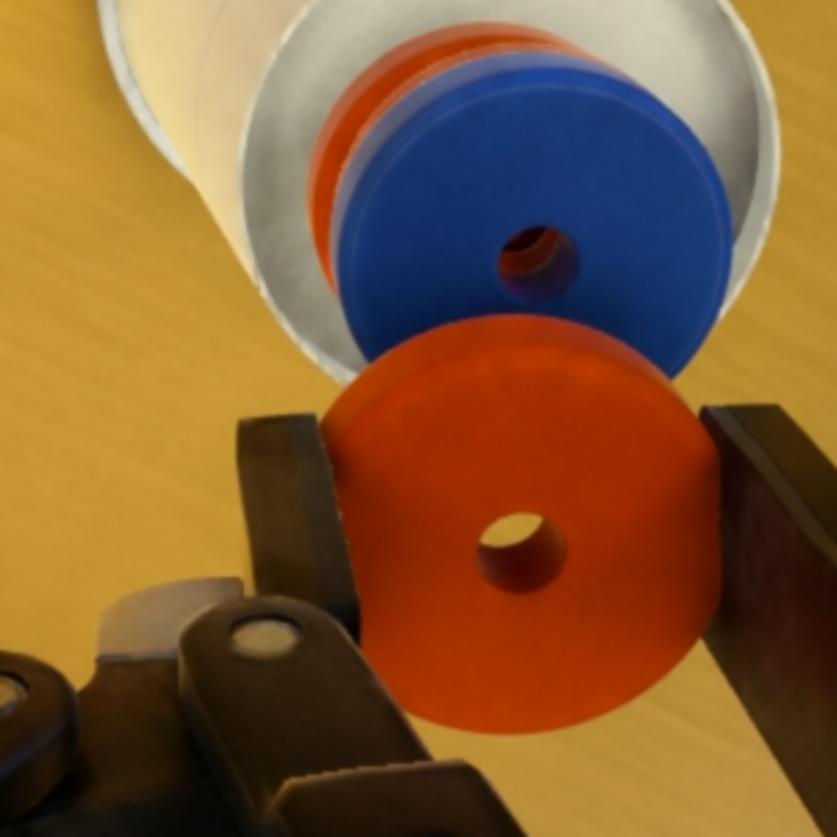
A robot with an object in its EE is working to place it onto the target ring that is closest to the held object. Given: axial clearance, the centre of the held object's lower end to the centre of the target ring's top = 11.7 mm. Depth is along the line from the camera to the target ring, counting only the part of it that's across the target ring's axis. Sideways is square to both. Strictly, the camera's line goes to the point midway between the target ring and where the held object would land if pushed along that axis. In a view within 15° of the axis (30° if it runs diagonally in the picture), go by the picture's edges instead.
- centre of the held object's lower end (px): (499, 501)
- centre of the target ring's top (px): (539, 266)
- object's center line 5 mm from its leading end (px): (510, 527)
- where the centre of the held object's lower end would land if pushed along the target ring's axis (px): (474, 445)
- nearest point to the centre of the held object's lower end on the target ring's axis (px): (570, 311)

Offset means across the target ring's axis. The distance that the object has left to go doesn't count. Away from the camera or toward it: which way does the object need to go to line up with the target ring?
toward

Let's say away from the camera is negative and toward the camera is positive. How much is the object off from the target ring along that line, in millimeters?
-13.4 mm
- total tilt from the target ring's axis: 1 degree
